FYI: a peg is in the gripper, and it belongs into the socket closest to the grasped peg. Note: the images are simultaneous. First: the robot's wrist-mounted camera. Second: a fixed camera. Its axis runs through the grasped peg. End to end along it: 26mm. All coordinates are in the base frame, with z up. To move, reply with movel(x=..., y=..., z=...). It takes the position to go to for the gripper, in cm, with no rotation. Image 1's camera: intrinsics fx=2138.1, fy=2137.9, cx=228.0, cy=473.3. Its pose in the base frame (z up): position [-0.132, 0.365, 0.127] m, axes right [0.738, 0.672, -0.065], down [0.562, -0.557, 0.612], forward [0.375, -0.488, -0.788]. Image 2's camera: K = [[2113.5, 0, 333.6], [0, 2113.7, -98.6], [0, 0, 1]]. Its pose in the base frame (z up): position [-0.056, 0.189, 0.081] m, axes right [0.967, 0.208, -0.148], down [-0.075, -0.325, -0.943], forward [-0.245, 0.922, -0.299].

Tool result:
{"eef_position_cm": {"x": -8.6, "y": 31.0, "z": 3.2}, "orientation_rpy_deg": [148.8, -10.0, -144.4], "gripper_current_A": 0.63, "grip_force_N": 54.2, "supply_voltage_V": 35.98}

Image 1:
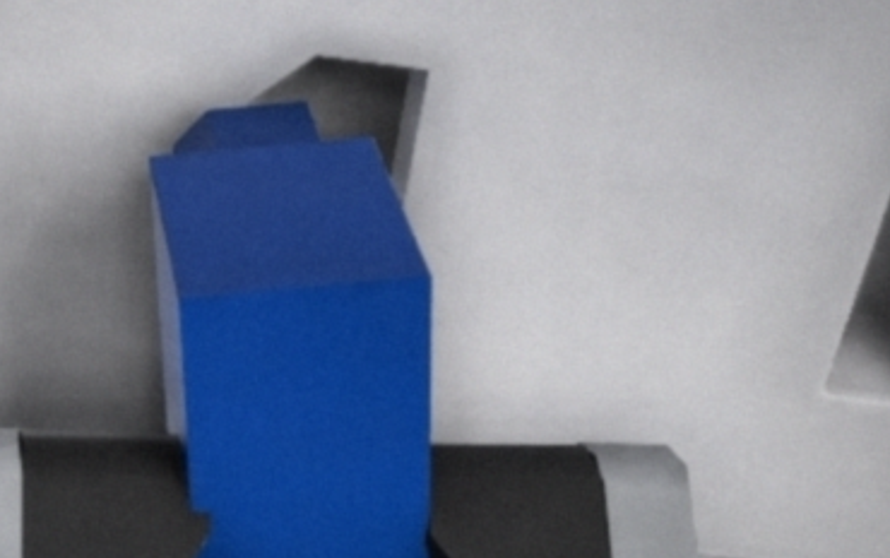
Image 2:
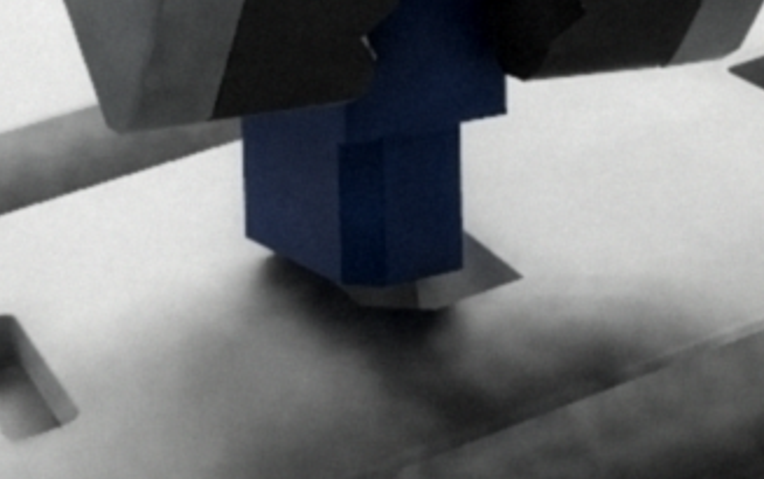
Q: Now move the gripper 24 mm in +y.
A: movel(x=-8.6, y=33.4, z=3.2)
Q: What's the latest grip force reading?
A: 54.2 N
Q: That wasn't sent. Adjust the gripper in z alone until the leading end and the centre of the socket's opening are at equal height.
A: movel(x=-8.6, y=31.0, z=3.0)
